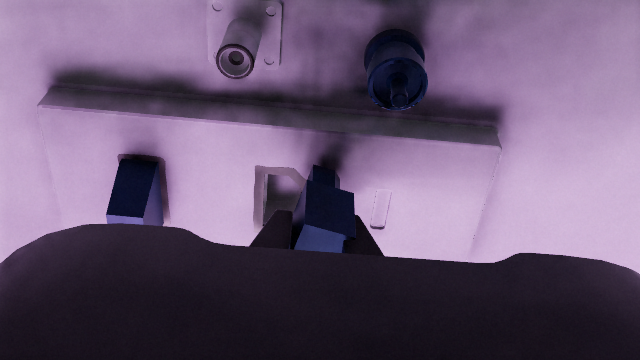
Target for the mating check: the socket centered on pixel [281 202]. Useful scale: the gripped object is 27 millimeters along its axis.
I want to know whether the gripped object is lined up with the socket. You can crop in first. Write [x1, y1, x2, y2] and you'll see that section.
[200, 100, 420, 320]
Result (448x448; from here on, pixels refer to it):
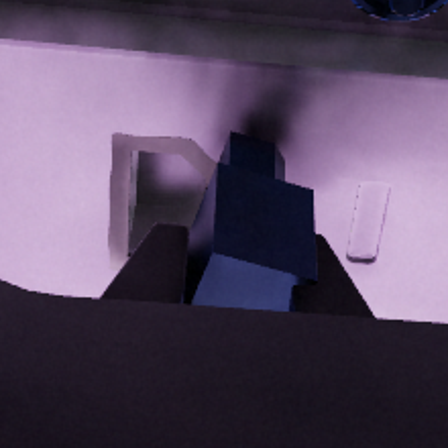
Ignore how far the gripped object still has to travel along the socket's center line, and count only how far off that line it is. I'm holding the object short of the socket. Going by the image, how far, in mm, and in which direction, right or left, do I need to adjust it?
9.4 mm, left
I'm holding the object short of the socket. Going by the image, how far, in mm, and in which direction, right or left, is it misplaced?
9.4 mm, right
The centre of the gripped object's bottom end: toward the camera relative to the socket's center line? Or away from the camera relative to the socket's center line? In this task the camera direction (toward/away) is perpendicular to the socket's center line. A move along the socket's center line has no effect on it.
toward
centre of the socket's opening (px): (166,208)
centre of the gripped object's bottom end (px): (239,188)
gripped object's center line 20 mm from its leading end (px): (235,293)
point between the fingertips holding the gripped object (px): (223,260)
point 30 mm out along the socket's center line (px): (143,374)
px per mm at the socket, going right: 7.5
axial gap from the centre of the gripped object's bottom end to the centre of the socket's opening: 2.0 mm
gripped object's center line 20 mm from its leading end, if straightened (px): (233,294)
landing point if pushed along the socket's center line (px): (240,179)
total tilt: 1°
